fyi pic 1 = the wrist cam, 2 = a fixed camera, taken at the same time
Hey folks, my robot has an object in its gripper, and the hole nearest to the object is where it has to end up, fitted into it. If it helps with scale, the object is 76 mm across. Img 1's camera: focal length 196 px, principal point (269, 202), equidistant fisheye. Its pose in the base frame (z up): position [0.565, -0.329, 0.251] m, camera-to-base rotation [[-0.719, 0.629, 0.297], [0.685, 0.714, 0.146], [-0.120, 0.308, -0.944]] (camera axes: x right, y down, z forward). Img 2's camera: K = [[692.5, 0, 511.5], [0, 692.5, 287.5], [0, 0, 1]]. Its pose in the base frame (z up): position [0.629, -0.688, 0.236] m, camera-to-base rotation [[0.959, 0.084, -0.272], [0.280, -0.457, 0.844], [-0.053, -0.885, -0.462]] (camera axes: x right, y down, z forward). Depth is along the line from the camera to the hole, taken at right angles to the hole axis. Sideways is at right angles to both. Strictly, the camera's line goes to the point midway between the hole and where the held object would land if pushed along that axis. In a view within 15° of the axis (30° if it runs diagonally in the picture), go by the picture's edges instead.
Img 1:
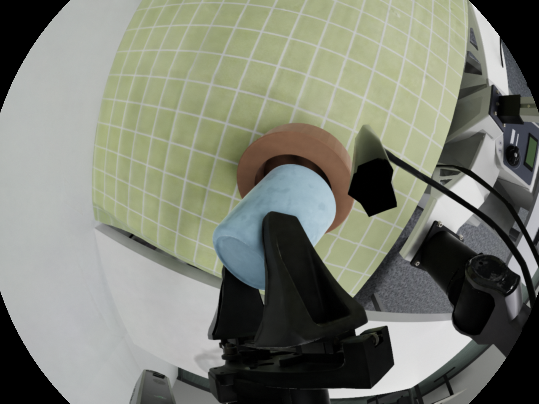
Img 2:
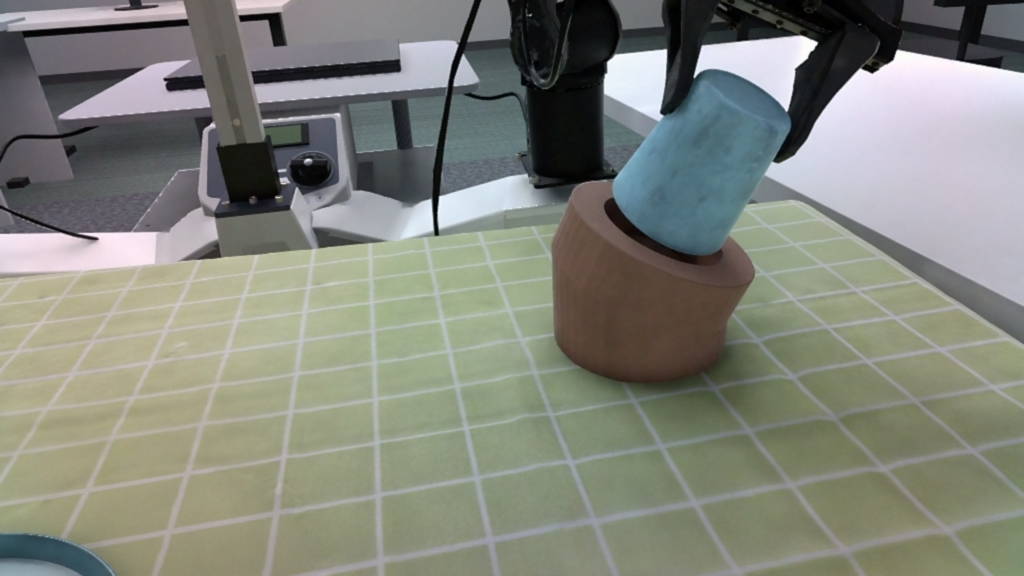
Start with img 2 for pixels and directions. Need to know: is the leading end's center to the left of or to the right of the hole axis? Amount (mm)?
Left, 2.4 mm
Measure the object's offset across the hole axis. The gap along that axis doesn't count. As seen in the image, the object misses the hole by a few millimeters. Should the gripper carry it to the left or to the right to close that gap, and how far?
To the right, 2.4 mm
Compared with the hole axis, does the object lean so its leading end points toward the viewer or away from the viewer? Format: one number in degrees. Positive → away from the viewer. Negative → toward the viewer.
9
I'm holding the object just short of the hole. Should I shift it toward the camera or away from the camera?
I should shift it toward the camera.
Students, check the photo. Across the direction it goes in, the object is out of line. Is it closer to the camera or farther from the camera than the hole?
Farther
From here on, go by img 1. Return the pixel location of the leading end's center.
(296, 202)
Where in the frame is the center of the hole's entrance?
(291, 192)
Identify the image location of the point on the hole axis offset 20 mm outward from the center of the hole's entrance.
(285, 204)
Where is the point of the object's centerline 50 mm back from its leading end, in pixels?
(267, 234)
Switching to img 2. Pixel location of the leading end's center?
(668, 211)
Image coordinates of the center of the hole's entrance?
(663, 229)
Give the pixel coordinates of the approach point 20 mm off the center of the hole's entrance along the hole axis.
(678, 200)
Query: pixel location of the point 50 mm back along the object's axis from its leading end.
(713, 145)
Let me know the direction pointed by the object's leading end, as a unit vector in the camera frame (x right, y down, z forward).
[-0.37, 0.68, 0.64]
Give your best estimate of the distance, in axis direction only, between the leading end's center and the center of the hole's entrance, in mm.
8.1 mm
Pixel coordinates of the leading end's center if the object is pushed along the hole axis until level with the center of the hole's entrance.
(662, 223)
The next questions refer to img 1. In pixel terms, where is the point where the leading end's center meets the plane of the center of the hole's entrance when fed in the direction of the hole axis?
(298, 197)
